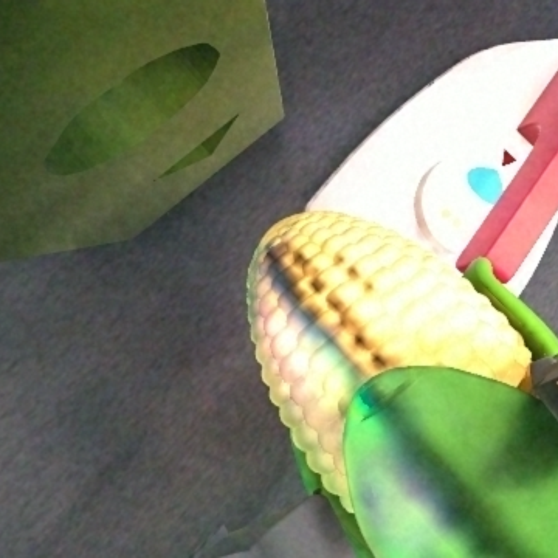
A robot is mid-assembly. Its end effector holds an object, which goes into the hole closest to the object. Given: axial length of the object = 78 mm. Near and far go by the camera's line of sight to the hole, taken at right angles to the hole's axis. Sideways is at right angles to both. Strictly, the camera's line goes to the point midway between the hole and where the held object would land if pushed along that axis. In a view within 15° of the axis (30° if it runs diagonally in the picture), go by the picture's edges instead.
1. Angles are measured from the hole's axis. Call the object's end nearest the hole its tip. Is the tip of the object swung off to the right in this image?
Yes.
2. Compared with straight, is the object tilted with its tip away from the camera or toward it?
It's tilted with its tip away from the camera.
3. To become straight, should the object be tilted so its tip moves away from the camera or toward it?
It should be tilted so its tip moves toward the camera.
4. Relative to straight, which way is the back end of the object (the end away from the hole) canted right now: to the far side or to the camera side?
Camera side
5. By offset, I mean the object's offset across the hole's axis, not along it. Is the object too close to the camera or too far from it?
Too close
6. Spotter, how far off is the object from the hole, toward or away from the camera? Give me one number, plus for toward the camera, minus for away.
+2 mm
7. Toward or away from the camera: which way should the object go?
Away from the camera
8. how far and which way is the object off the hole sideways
4 mm right
